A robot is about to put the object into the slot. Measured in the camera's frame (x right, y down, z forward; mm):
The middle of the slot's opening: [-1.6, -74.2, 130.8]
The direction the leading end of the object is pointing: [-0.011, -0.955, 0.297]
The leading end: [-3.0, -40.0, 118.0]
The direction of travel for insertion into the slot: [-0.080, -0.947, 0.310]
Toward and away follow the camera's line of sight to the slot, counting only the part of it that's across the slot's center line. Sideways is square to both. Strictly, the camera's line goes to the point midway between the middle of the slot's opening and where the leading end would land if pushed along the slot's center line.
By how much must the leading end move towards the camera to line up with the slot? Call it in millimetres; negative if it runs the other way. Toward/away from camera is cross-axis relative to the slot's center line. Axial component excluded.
-1.8
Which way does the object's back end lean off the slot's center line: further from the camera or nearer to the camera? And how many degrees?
further, 1°
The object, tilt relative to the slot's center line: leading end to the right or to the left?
right
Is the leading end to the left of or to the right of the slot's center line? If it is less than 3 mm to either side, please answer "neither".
left
